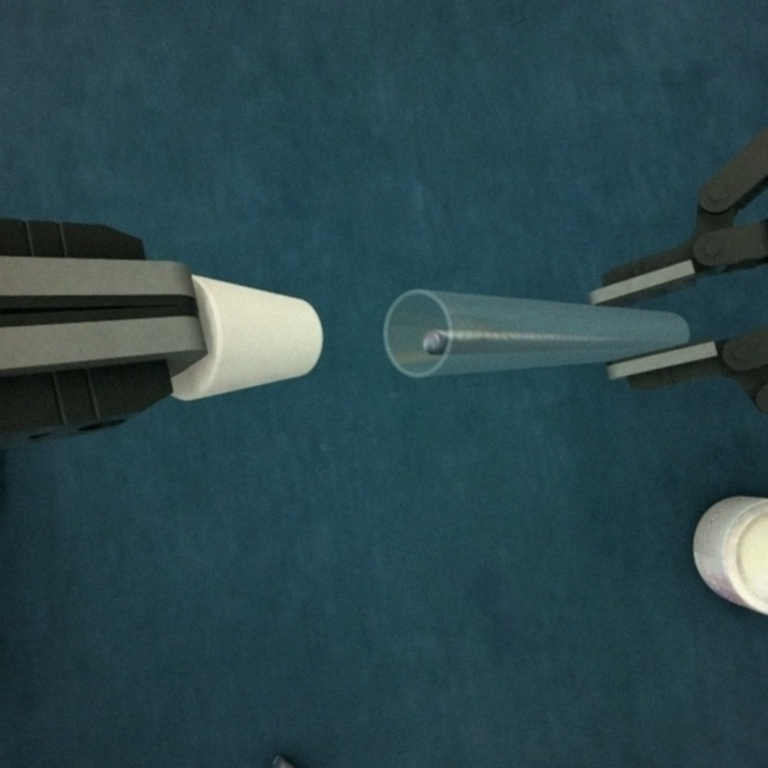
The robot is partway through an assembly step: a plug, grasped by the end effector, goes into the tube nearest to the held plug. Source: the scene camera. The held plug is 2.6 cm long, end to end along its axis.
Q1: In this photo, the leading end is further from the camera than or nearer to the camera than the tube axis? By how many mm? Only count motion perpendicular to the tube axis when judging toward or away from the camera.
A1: 1.9 mm further
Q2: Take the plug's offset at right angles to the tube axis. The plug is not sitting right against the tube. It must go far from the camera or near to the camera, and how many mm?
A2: Near to the camera, by 1.9 mm.
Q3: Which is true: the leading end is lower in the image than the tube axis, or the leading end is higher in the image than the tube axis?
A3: Lower
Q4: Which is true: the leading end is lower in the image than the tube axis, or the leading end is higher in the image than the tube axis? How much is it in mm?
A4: 0.7 mm lower
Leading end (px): [297, 337]
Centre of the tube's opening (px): [415, 333]
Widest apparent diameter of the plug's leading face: 78 px
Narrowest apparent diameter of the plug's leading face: 52 px
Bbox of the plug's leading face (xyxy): [272, 298, 325, 376]
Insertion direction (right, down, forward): [0.66, -0.06, 0.75]
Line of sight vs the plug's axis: 48 degrees
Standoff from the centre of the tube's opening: 35.3 mm
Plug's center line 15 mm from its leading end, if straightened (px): [233, 338]
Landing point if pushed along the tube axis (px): [409, 336]
